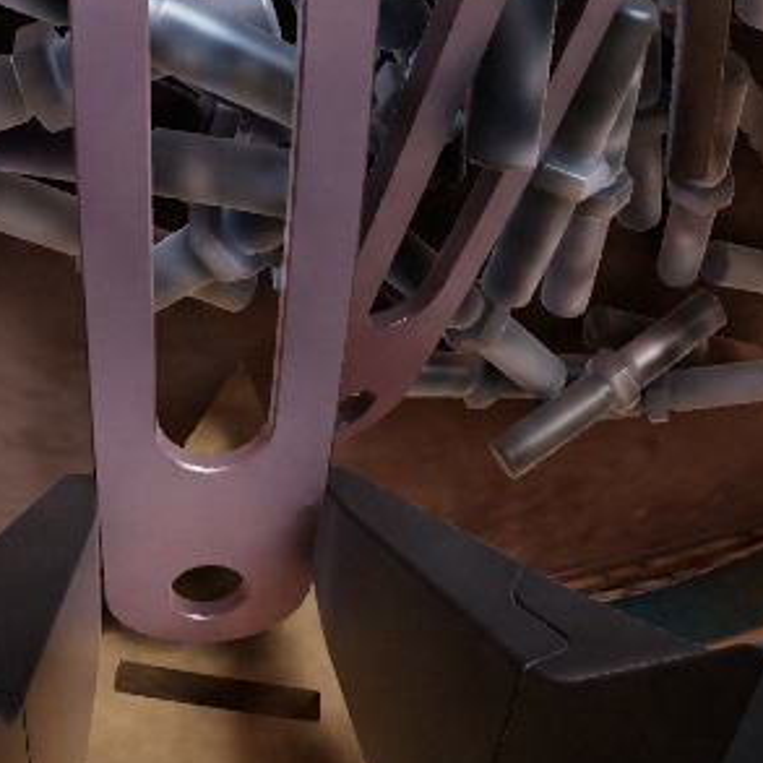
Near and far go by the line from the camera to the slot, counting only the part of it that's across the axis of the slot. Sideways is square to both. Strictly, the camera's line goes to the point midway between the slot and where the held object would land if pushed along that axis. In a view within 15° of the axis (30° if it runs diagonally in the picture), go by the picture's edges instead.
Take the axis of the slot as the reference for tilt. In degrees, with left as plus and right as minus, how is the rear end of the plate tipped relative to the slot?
+15°
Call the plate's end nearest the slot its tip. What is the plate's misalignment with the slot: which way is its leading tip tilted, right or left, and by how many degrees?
Right, 15 degrees
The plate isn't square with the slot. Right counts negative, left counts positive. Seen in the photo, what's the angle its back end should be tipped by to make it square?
-15°
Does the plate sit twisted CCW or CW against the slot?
It sits twisted 7° CCW.
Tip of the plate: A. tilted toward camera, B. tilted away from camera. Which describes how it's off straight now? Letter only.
A
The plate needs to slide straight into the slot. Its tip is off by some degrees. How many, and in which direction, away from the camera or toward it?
7 degrees, toward the camera.
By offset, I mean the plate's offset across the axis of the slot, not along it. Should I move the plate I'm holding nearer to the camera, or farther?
I should move it nearer.
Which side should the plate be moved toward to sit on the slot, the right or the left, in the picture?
right
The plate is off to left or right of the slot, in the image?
Left
